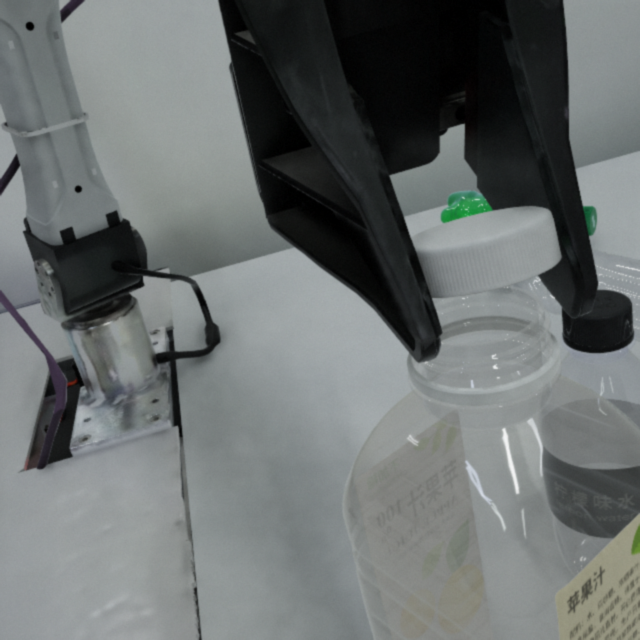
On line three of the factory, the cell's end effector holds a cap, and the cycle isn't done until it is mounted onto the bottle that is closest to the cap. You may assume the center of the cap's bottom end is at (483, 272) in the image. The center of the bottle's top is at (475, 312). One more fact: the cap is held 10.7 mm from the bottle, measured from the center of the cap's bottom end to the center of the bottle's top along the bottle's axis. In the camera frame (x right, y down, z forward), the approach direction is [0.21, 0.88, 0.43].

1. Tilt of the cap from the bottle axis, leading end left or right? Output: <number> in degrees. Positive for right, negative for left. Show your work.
Leading end at (483, 272)
10 mm back along its center line: (475, 235)
If it were straight, that would be at (479, 236)
The difference has a component of 3.9 px left
At about 4.02 px/mm, that's 3.9 / 4.02 = 1.0 mm
Its top leans asin(1.0 / 10) = 6° that way, so its leading end points right
Answer: 6

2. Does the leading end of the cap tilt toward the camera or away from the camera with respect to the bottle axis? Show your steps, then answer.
Leading end at (483, 272)
10 mm back along its center line: (475, 235)
If it were straight, that would be at (479, 236)
The difference has a component of 2.6 px away from the camera
At about 1.42 px/mm, that's 2.6 / 1.42 = 1.8 mm
Its top leans asin(1.8 / 10) = 10° that way, so its leading end points toward the camera
Answer: Toward
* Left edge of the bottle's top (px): (410, 320)
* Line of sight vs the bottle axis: 63 deg
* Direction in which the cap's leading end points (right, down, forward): [0.27, 0.93, 0.24]
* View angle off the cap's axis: 77 deg
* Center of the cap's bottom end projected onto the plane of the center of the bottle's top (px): (488, 309)
